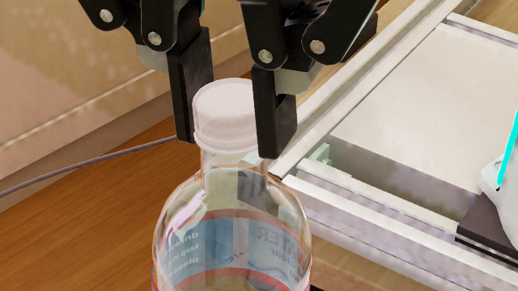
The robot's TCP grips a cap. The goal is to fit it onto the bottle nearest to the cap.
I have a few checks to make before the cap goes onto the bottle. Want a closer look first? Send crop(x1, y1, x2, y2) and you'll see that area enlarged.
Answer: crop(170, 70, 300, 200)
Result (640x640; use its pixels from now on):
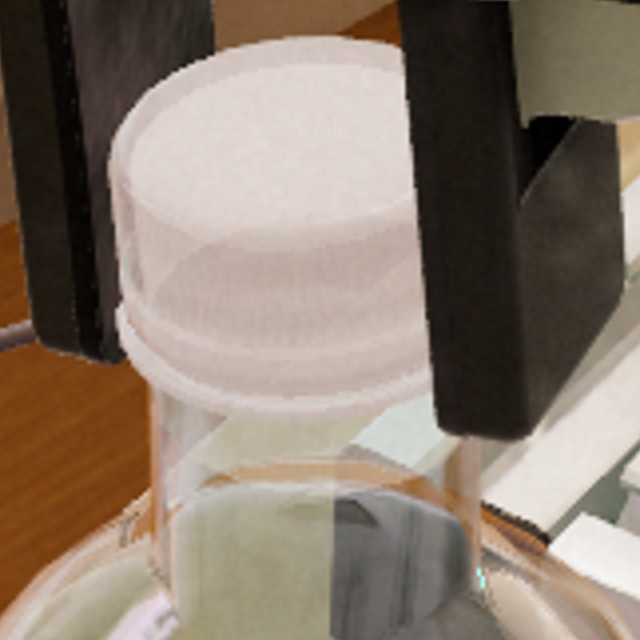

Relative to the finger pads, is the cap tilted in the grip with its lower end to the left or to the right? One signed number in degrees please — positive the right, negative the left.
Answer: 0

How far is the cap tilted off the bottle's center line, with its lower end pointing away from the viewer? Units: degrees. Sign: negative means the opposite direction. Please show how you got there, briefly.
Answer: If it were straight, the cap would be seen about 52° from end-on
It's seen about 56° from end-on
Its rear end leans 56 - 52 = 4° away from the viewer, so its lower end points toward the viewer
So: -4

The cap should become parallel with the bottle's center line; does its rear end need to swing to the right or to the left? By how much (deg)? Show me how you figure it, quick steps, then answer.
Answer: Lower end at (314, 306)
10 mm back along its center line: (302, 189)
If it were straight, that would be at (317, 194)
The difference has a component of 15.0 px to the left
At about 14.14 px/mm, that's 15.0 / 14.14 = 1.1 mm
Its rear end leans asin(1.1 / 10) = 6° that way, so its lower end points to the right
So: Right, 6 degrees

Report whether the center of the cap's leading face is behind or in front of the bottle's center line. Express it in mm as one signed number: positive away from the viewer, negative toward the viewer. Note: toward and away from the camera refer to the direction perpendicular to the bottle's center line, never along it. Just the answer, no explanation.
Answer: -1.5

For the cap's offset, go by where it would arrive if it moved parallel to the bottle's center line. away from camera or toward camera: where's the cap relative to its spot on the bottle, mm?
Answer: toward camera, 1.5 mm

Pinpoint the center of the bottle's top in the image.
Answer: (318, 387)

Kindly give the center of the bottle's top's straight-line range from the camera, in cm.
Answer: 37.7 cm

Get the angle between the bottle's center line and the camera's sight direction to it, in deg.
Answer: 51 degrees

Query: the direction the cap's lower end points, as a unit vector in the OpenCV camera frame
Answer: [0.07, 0.81, 0.58]

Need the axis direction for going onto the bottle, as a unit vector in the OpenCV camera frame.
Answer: [-0.03, 0.78, 0.62]

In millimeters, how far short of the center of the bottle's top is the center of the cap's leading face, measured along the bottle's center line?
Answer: 8.6 mm

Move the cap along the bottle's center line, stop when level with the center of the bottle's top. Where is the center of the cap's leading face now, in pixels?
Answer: (312, 400)
